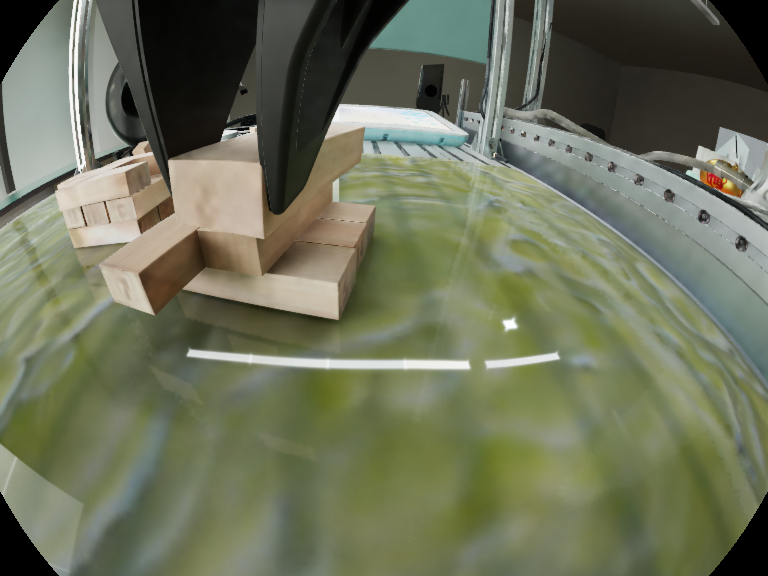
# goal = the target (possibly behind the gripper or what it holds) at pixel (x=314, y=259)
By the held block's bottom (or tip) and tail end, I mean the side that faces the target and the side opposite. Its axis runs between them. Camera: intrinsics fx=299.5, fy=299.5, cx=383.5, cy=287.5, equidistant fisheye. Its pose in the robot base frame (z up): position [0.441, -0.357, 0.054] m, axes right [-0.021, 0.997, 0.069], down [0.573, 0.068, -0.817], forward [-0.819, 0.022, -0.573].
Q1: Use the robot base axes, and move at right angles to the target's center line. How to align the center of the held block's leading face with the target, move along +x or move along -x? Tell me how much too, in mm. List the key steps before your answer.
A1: Move right ≈ 5.5 mm, along [-0.28, 0.96, 0.00]
Move to the far side ≈ -0.3 mm, along [-0.96, -0.28, 0.00]
x: 5.5 × -0.28 + -0.3 × -0.96 = -1.3 mm
Answer: -x, 1.3 mm
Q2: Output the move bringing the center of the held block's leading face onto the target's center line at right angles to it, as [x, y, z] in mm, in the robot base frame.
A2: [-1.2, 5.3, 0.0]
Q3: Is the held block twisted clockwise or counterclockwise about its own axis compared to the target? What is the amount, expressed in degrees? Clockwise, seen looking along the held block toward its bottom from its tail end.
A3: clockwise, 1°
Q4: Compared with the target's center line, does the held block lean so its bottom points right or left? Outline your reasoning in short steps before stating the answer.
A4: Bottom at [292, 180]
10 mm back along its center line: [293, 148]
If it were straight, that would be at [291, 148]
The difference has a component of 2.2 px right
At about 3.41 px/mm, that's 2.2 / 3.41 = 0.6 mm
Its tail end leans asin(0.6 / 10) = 3° that way, so its bottom points left
Answer: left
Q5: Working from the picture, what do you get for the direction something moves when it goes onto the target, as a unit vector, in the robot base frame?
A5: [0.00, 0.00, -1.00]
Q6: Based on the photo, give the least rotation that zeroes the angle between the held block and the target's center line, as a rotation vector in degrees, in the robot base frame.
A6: [4, -1, 0]
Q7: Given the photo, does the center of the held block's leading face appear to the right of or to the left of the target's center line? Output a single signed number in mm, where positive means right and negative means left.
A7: -5.5
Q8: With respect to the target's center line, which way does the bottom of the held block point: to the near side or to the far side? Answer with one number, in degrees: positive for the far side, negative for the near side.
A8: 2
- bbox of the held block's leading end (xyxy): [176, 154, 361, 240]
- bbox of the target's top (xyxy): [265, 240, 357, 284]
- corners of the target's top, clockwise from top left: [295, 240], [357, 248], [338, 284], [265, 273]
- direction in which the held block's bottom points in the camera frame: [-0.14, 0.80, 0.58]
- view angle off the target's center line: 60°
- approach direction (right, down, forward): [-0.07, 0.82, 0.57]
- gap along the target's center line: 28.1 mm
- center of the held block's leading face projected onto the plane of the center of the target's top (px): [298, 260]
